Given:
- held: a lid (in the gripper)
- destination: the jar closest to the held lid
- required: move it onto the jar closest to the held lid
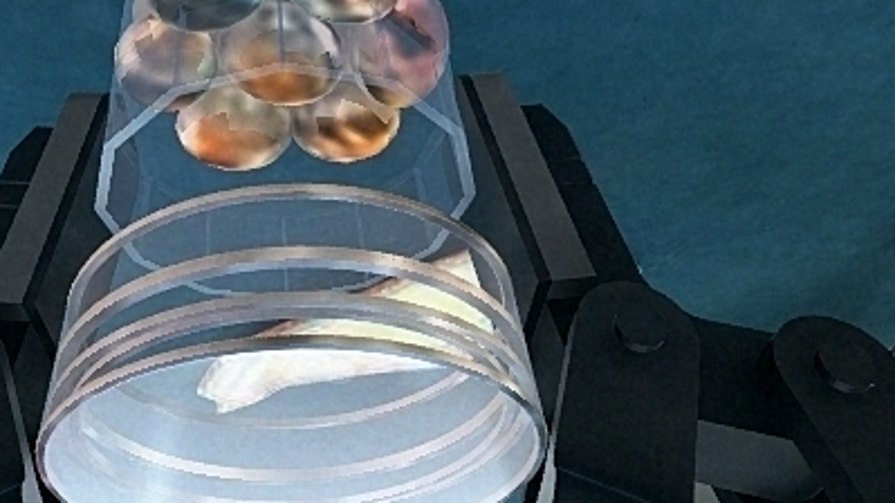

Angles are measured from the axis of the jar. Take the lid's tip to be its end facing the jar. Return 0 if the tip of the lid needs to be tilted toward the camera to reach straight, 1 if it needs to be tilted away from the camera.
0

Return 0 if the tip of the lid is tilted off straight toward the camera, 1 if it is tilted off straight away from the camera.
1

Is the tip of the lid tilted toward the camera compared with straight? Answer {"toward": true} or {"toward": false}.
{"toward": false}

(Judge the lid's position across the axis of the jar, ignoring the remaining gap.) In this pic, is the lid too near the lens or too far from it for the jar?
Too far

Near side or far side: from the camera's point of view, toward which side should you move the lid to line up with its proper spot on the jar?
Near side

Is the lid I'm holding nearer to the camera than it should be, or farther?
It's farther than it should be.
